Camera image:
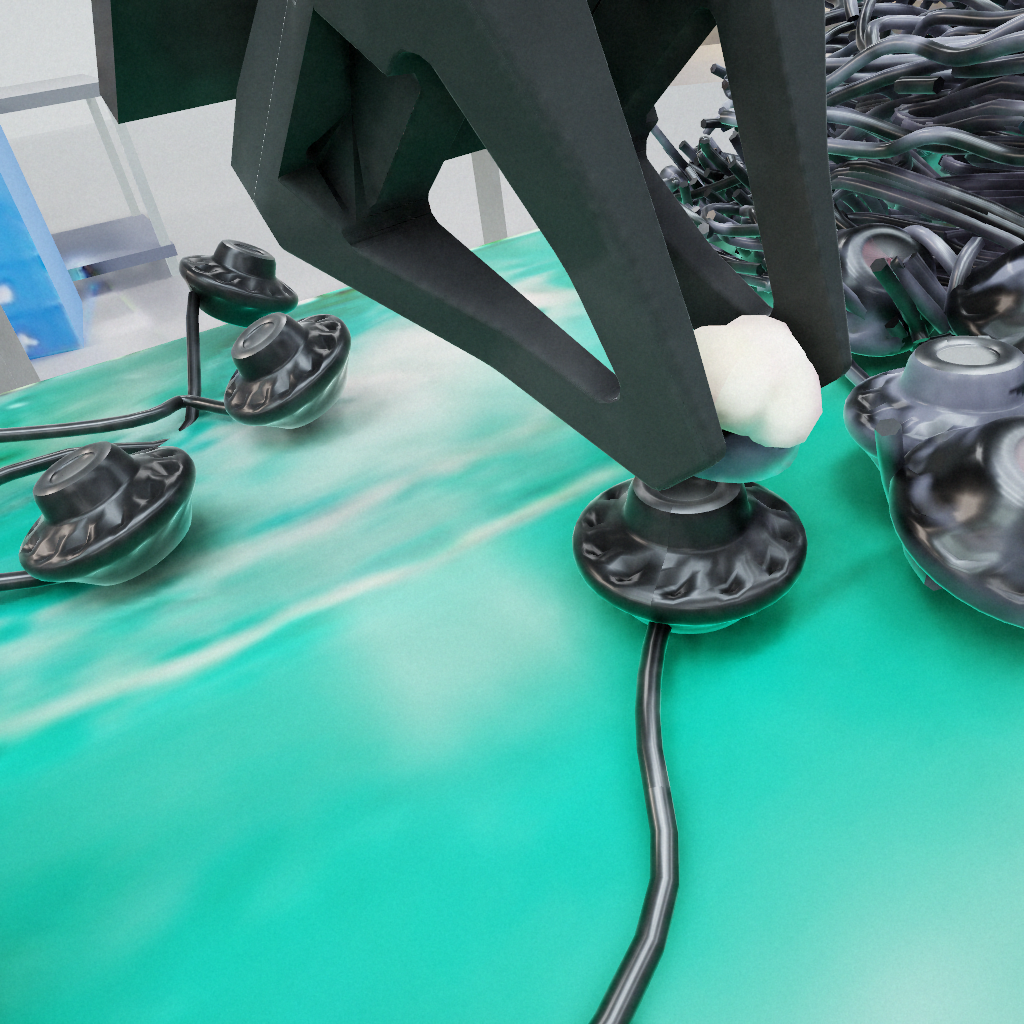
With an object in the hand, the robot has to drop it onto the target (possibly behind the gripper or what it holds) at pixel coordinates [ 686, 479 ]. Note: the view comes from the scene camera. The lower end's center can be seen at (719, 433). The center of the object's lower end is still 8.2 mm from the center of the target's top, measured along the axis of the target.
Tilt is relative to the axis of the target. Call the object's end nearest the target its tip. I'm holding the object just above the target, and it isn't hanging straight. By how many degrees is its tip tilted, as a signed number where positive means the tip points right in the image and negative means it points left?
-9°

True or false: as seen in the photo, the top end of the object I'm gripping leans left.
False

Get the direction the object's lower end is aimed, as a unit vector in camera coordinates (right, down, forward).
[-0.01, 0.74, 0.68]

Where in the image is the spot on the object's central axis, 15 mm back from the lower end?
(738, 352)

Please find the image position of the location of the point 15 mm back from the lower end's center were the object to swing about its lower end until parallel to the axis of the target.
(722, 347)

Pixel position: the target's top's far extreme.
(687, 451)

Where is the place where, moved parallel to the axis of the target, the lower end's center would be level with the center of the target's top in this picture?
(718, 475)

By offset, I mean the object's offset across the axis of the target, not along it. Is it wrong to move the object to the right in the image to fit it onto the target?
Yes

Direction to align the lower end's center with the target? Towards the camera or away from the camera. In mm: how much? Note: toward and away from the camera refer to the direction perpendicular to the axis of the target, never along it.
Towards, 1 mm

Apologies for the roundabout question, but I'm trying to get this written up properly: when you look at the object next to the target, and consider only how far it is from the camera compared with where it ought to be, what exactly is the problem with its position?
It's too far from the camera

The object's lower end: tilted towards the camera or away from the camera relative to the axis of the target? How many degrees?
Away, 6°

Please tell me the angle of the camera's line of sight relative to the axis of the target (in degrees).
56°
